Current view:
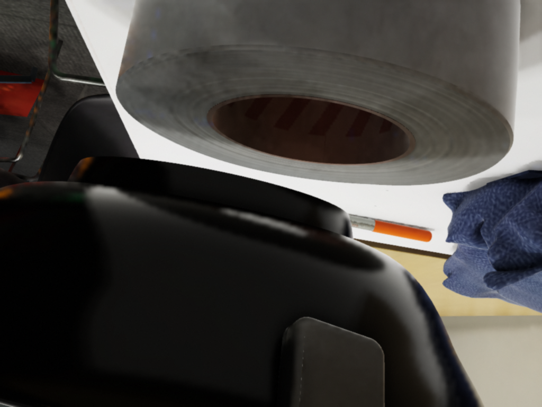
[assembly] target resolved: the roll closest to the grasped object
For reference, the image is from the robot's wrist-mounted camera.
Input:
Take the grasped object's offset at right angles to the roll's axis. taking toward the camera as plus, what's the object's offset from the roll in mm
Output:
+11.1 mm
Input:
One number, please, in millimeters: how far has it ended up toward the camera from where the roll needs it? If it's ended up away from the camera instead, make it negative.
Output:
+11.1 mm
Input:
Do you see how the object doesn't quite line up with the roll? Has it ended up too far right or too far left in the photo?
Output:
It's ended up too far left.
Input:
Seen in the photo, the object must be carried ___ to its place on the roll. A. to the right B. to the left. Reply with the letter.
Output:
A
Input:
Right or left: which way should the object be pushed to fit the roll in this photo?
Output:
It should be pushed to the right.
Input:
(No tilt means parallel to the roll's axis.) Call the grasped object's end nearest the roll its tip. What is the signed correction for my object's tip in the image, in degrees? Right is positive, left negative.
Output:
-2°
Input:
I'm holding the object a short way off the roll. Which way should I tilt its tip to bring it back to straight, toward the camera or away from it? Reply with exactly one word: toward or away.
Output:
away
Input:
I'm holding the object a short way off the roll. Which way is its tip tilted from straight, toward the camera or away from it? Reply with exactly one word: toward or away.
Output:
toward
